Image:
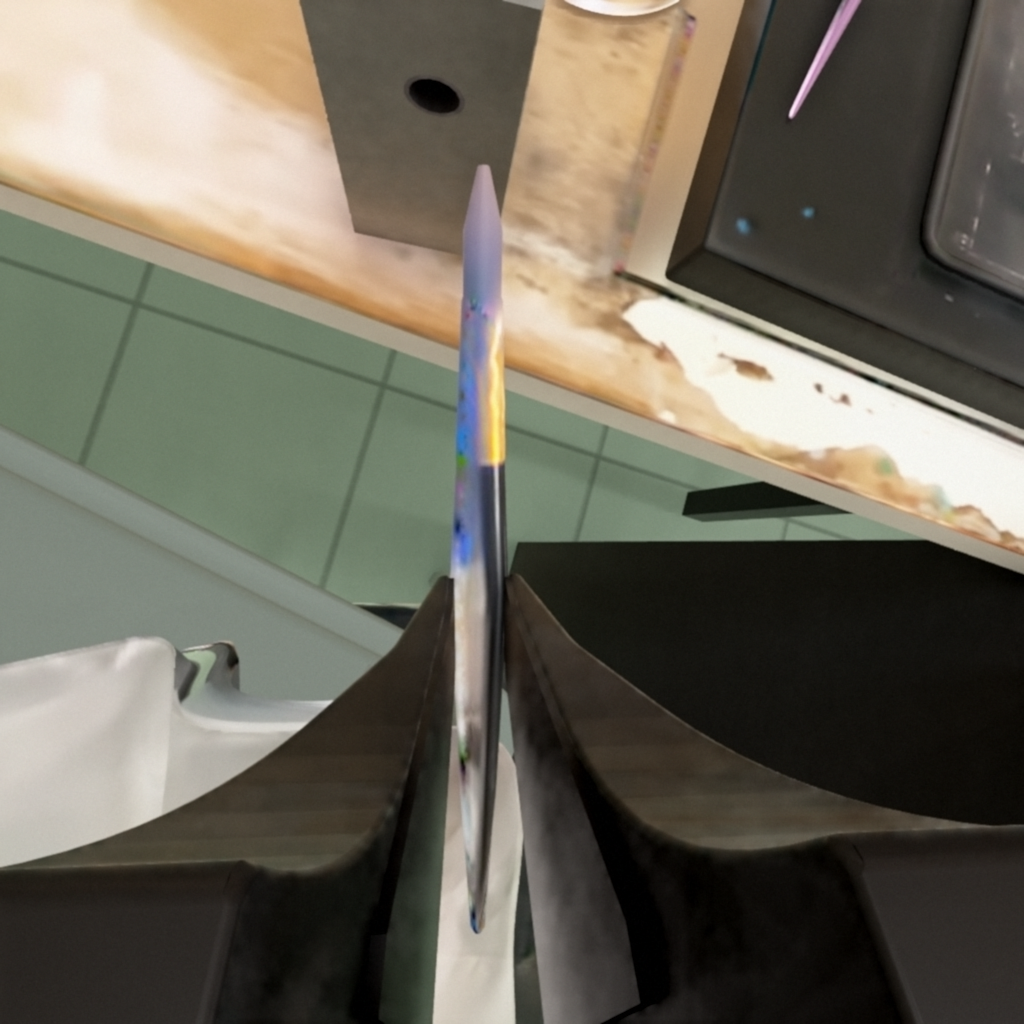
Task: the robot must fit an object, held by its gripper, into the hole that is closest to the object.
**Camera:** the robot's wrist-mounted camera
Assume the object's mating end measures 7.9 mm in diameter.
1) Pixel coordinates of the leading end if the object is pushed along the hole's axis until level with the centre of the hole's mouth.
[492, 118]
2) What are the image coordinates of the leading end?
[483, 166]
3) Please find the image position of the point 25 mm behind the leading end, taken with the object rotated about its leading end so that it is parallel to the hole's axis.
[457, 308]
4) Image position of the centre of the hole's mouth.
[434, 96]
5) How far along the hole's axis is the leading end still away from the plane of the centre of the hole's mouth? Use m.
0.0086 m
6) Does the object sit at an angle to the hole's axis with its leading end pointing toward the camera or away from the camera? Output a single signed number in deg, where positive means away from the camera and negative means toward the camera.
-13
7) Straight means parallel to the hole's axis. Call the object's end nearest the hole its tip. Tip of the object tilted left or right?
Left
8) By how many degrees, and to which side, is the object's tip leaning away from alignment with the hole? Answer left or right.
11 degrees, left
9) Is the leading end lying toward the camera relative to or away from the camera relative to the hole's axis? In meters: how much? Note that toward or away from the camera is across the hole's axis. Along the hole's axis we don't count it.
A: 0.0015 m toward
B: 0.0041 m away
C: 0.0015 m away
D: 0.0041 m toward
C
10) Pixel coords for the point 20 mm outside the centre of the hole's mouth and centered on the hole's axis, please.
[412, 211]
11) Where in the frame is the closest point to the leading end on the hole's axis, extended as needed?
[424, 145]
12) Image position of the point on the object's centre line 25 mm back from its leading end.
[482, 319]
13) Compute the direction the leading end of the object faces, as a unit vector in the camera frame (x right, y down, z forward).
[0.02, -0.98, -0.18]
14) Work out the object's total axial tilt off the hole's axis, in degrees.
17°
